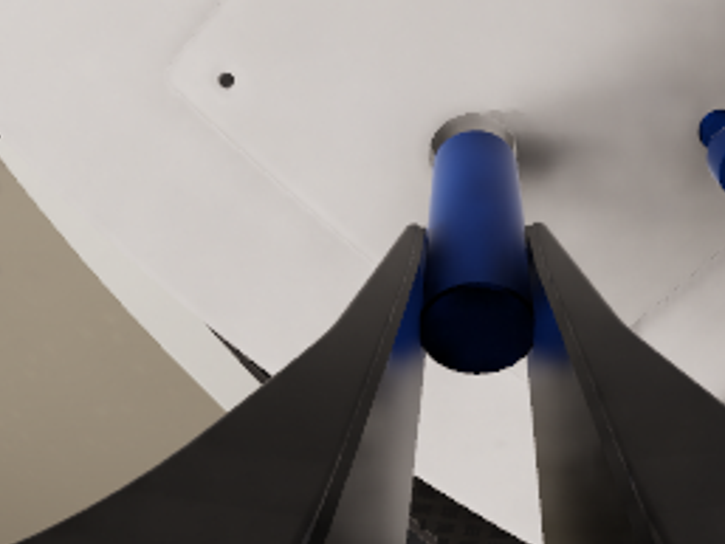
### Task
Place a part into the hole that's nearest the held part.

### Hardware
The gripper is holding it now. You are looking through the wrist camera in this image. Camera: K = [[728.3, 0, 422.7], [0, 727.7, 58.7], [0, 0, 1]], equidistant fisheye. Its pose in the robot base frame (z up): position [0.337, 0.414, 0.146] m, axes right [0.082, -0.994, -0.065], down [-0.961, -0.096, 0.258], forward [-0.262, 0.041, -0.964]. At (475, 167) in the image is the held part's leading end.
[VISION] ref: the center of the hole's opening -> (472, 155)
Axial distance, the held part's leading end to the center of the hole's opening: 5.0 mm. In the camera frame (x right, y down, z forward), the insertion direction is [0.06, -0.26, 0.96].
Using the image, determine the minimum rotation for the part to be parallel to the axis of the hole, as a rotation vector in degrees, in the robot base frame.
[-1, 3, 0]

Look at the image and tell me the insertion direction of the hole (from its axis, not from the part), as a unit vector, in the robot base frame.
[0.00, 0.00, -1.00]

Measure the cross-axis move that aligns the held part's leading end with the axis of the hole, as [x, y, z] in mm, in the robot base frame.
[0.4, 0.5, 0.0]

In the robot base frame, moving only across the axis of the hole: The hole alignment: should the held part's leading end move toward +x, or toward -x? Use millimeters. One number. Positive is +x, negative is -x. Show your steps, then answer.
Move to the right ≈ -0.5 mm, along [0.11, -0.99, 0.00]
Move away from the viewer ≈ -0.4 mm, along [-0.99, -0.11, 0.00]
x: -0.5 × 0.11 + -0.4 × -0.99 = 0.3 mm
Answer: 0.3

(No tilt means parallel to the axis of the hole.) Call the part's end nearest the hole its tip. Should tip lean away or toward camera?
away
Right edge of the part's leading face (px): (517, 167)
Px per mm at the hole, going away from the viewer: 4.7
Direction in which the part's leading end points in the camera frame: [0.06, -0.31, 0.95]
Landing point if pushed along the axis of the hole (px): (475, 157)
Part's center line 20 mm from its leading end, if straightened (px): (475, 216)
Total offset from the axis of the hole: 0.6 mm
